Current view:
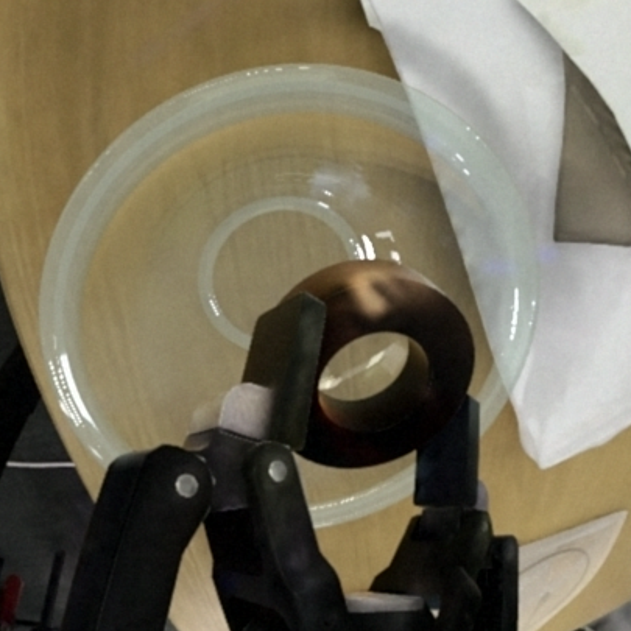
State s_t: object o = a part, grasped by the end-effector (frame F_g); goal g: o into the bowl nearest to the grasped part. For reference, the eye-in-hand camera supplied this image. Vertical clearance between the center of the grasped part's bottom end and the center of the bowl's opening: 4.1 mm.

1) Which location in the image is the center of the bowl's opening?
(309, 355)
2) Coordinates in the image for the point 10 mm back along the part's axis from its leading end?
(367, 370)
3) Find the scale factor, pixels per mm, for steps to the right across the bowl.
3.1
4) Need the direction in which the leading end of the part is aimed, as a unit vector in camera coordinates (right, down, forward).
[-0.31, -0.52, 0.80]
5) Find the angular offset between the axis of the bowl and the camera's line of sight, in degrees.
31
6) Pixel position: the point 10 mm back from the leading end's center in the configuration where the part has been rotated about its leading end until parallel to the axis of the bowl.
(366, 370)
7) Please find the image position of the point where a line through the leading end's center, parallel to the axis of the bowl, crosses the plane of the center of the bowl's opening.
(355, 349)
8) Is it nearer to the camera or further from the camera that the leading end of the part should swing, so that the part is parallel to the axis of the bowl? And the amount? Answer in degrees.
1 deg further
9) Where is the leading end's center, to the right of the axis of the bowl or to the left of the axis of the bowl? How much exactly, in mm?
14 mm right
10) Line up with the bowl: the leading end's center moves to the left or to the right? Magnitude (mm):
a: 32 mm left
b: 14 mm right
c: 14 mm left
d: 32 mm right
c
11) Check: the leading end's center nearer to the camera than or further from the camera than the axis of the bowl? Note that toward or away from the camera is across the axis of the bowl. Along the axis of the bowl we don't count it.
Further
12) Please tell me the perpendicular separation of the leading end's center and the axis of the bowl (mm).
15
